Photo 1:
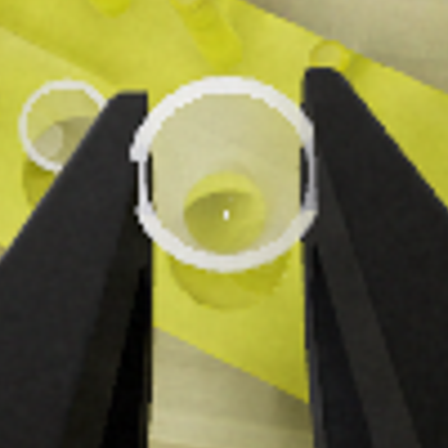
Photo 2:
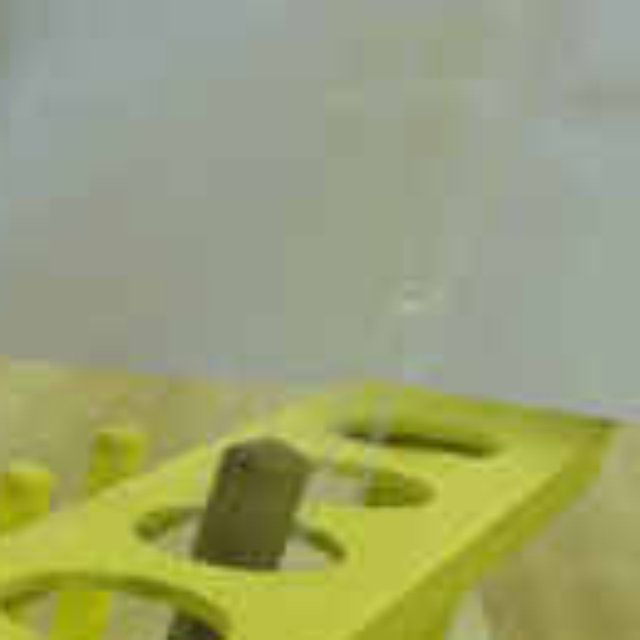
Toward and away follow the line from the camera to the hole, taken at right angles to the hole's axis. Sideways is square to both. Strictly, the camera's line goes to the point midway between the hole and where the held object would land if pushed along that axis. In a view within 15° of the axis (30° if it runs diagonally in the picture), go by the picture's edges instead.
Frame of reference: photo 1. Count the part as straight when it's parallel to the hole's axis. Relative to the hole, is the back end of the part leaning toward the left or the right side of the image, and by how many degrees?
Toward the right side, 6 degrees
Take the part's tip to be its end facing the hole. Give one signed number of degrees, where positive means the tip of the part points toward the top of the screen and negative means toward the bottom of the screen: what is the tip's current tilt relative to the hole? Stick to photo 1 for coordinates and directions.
2
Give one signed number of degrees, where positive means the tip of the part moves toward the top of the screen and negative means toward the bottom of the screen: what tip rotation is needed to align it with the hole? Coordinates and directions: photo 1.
-2
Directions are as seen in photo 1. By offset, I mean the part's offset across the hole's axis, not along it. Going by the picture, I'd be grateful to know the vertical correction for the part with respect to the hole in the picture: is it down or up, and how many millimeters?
Down, 6.2 mm
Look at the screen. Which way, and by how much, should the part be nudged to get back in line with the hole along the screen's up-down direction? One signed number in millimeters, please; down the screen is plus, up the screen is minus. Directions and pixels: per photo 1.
+6.2 mm
